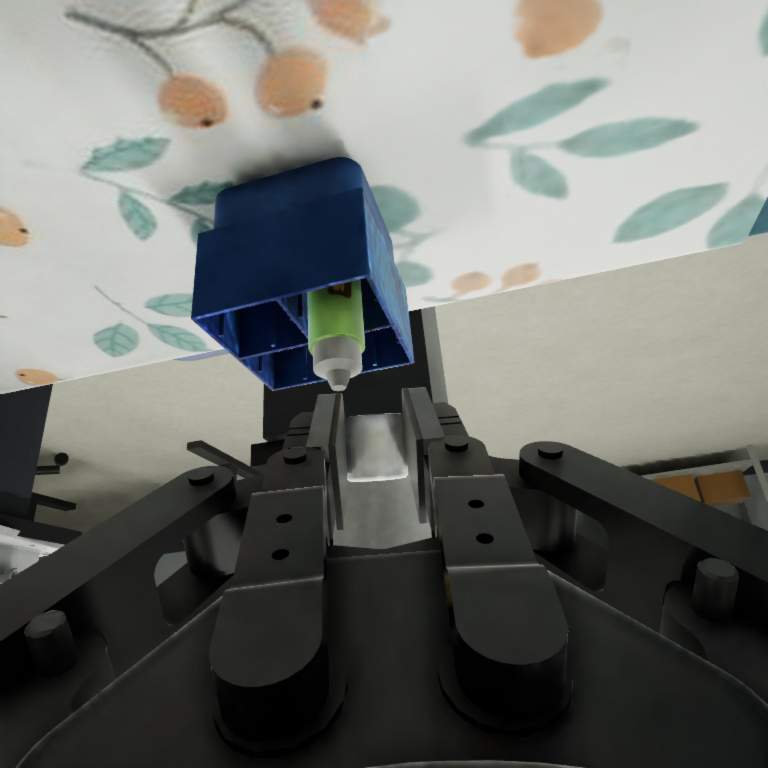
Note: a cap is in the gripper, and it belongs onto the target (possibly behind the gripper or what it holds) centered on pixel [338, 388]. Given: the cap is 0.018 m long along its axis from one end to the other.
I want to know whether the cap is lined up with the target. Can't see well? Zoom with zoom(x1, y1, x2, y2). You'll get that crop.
zoom(270, 340, 450, 520)
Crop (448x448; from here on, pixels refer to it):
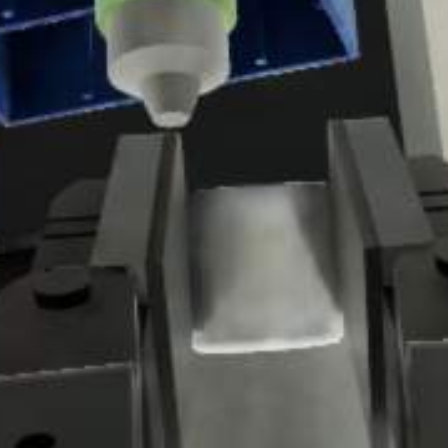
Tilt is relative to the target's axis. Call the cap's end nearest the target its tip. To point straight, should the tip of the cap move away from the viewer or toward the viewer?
away
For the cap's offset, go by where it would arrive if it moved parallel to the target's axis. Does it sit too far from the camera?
No.
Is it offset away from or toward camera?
Toward
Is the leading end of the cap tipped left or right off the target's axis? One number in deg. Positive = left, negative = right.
0
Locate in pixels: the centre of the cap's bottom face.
[256, 189]
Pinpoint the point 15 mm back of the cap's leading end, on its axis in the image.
[265, 317]
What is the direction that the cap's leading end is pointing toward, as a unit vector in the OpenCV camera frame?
[-0.07, -0.99, 0.12]
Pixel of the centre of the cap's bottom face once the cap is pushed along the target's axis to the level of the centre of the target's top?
[250, 106]
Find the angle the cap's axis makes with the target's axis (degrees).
18 degrees
